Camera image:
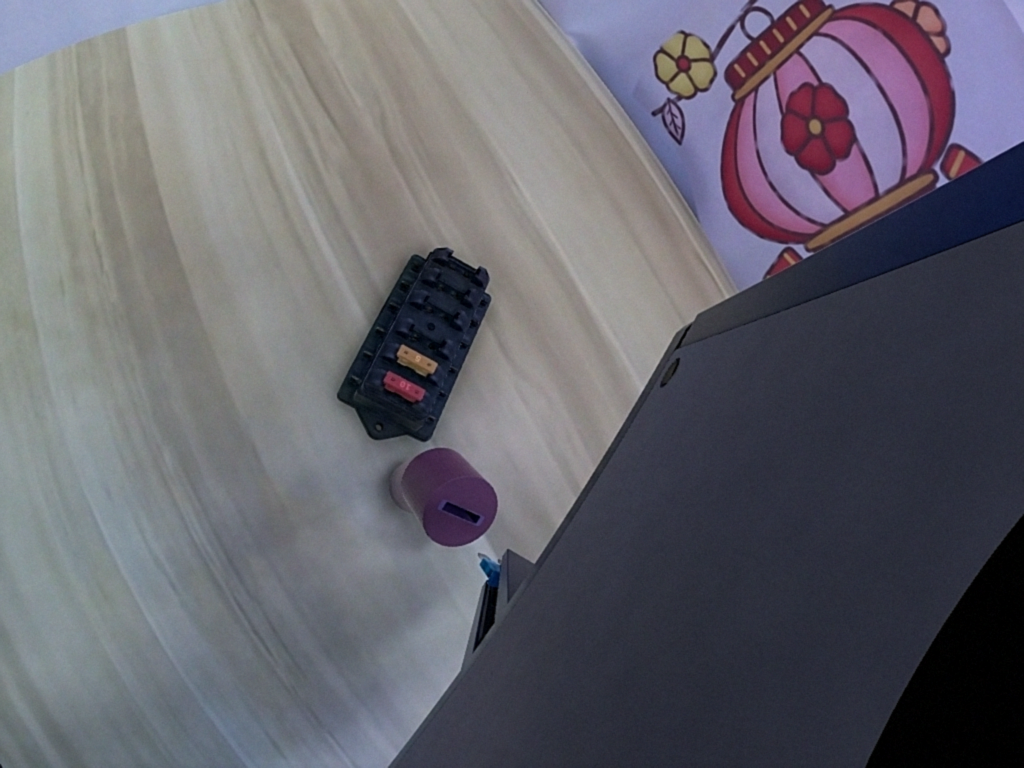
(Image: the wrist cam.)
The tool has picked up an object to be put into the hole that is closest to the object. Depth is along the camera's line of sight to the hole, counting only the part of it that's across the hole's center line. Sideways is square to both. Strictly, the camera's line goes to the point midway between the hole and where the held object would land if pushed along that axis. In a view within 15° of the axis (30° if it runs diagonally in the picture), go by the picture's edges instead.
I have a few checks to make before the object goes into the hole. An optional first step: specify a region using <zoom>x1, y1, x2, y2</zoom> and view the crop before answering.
<zoom>420, 480, 530, 590</zoom>
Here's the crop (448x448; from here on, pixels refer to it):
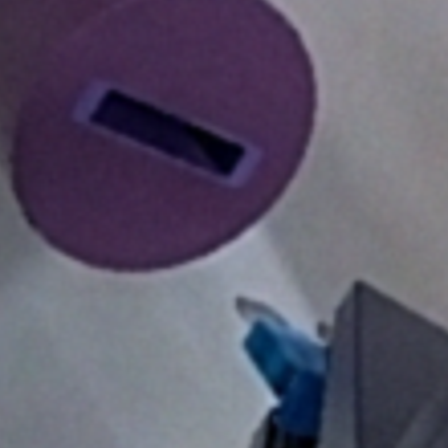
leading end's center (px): [292, 316]
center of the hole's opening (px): [169, 135]
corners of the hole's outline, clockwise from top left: [109, 87], [247, 148], [227, 179], [88, 120]
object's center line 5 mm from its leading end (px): [315, 344]
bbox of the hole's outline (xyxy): [88, 87, 247, 179]
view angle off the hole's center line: 37.9°
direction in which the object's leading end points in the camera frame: [-0.43, -0.24, 0.87]
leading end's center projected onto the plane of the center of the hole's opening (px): [163, 156]
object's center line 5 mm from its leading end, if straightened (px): [316, 346]

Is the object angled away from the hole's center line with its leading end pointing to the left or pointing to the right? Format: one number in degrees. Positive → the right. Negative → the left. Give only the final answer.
+0.5

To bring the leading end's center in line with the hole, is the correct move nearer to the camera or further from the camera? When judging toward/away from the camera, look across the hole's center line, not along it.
nearer

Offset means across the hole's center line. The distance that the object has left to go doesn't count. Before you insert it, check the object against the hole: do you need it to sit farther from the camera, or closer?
Closer
